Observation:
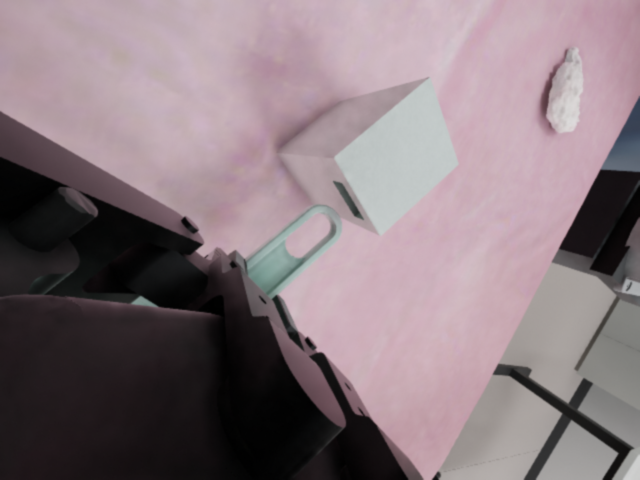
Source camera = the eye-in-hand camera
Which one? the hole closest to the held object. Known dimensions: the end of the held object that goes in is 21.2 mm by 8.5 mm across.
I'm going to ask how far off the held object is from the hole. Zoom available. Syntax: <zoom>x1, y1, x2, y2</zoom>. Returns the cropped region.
<zoom>190, 130, 380, 320</zoom>
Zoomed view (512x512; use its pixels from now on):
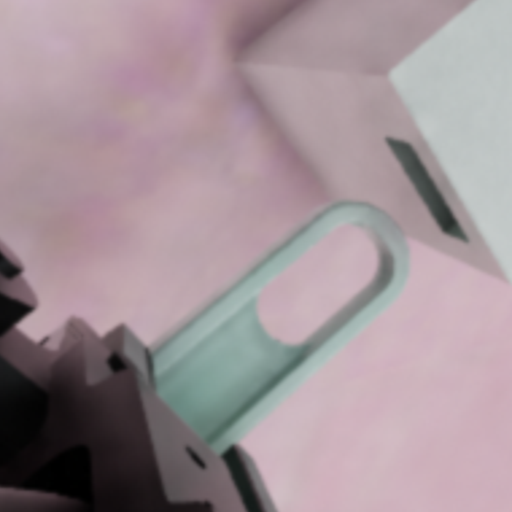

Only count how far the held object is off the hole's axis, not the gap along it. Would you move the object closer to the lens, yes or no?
Yes

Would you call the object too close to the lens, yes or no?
No

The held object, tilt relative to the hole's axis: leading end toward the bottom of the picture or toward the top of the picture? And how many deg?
0°

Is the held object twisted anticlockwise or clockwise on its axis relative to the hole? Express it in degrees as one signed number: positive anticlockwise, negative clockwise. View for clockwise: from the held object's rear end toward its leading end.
+12
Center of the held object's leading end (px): x=391, y=223
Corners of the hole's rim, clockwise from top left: x=382, y=136, x=410, y=142, x=471, y=244, x=442, y=232
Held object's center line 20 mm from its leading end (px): x=306, y=296
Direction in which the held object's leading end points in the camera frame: [0.75, -0.65, 0.12]
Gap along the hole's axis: 7 mm
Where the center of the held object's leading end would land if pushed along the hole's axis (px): x=419, y=199
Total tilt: 1°
